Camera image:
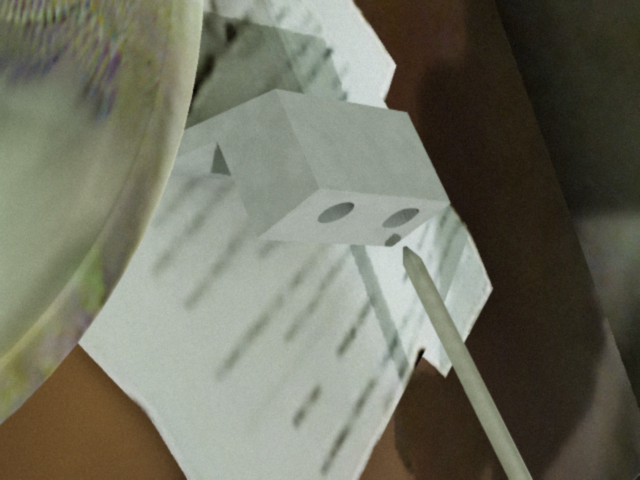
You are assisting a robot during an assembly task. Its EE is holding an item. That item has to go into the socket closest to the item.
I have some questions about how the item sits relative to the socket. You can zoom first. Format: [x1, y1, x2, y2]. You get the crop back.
[310, 190, 480, 360]
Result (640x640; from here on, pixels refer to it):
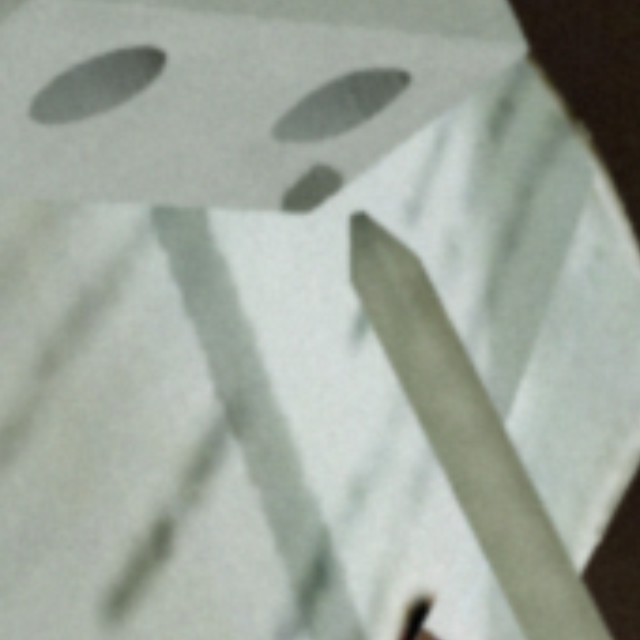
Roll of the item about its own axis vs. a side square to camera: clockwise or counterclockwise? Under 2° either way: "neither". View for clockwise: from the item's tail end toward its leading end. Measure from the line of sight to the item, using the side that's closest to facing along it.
Counterclockwise
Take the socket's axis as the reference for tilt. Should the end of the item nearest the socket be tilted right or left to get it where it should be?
right
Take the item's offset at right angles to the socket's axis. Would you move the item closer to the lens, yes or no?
Yes
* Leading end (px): (356, 213)
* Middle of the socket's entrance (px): (340, 105)
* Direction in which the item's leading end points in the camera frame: [-0.40, -0.84, 0.37]
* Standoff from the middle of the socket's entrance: 7 mm
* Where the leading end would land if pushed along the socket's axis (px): (319, 133)
